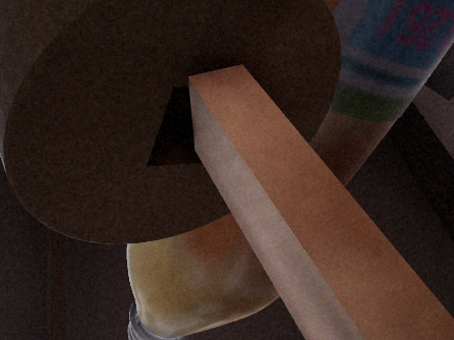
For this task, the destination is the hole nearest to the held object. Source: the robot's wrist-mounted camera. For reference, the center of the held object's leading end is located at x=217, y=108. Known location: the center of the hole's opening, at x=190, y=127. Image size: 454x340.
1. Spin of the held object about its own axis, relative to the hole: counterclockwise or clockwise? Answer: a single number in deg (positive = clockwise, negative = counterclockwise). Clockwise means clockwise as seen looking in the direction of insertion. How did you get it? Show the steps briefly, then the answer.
Across its leading end, its midline runs from x=191, y=115 to x=243, y=102
Matched to the hole, that would run from x=192, y=107 to x=242, y=110
So it's rolled about 19° counterclockwise
Answer: -19

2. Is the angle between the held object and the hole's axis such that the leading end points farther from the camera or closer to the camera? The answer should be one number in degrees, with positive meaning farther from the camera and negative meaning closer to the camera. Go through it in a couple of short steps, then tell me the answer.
If it were straight, the held object would be seen about 49° from end-on
It's seen about 38° from end-on
Its back end leans 49 - 38 = 11° closer to the camera, so its leading end points farther from the camera
Answer: +11

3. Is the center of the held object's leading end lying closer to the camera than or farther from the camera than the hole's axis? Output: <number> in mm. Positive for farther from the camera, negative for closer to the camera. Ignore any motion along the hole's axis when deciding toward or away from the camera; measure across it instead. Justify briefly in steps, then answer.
Leading end at x=217, y=108, hole at x=190, y=127
Gap along the axis ≈ 3.0 mm
Pushed straight in, it lands at x=212, y=100
Its miss has a component of 11.5 px closer to the camera
Scale that way ≈ 3.01 px/mm
Offset = 11.5 / 3.01 = 3.8 mm
Answer: -3.8

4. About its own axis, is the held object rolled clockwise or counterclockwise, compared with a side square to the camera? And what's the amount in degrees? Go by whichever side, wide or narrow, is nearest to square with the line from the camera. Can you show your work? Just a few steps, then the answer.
Across its leading end, its midline runs from x=191, y=115 to x=243, y=102
Square to the camera, that would run from x=195, y=124 to x=240, y=92
So it's rolled about 26° clockwise
Answer: clockwise, 26°

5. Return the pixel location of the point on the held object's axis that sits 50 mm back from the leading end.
x=327, y=267

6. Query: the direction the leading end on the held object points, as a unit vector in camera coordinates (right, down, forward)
[-0.39, -0.58, 0.71]

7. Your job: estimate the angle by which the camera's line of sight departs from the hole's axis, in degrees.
49°

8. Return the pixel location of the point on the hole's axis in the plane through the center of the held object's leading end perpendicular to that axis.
x=196, y=136

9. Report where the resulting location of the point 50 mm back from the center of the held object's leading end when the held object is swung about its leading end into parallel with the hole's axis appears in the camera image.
x=341, y=291

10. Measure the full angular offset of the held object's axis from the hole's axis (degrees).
11°
